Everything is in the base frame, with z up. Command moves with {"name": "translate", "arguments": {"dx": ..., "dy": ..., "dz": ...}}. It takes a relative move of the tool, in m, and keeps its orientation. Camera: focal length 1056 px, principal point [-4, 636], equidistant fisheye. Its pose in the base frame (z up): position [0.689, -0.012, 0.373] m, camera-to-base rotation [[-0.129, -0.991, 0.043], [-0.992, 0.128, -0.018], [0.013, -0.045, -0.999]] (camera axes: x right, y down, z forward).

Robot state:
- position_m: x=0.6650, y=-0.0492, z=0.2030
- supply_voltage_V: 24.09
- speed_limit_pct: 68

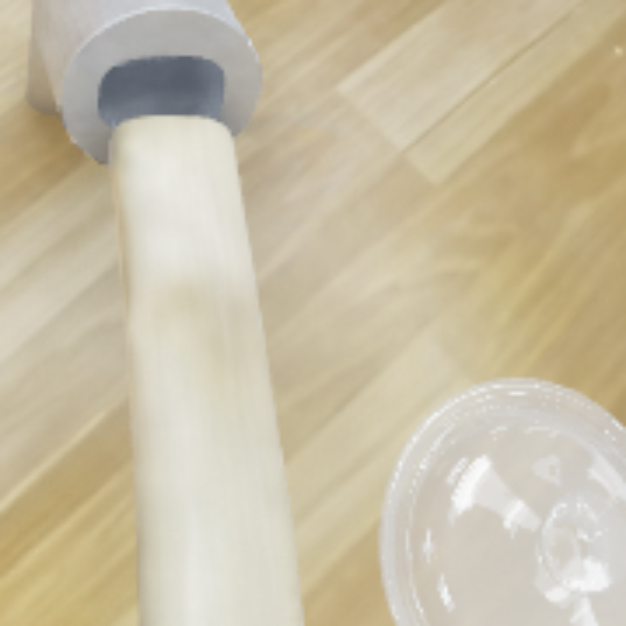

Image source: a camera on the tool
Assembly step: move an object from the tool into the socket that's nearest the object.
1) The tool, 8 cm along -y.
{"name": "translate", "arguments": {"dx": 0.0000, "dy": -0.0800, "dz": 0.0000}}
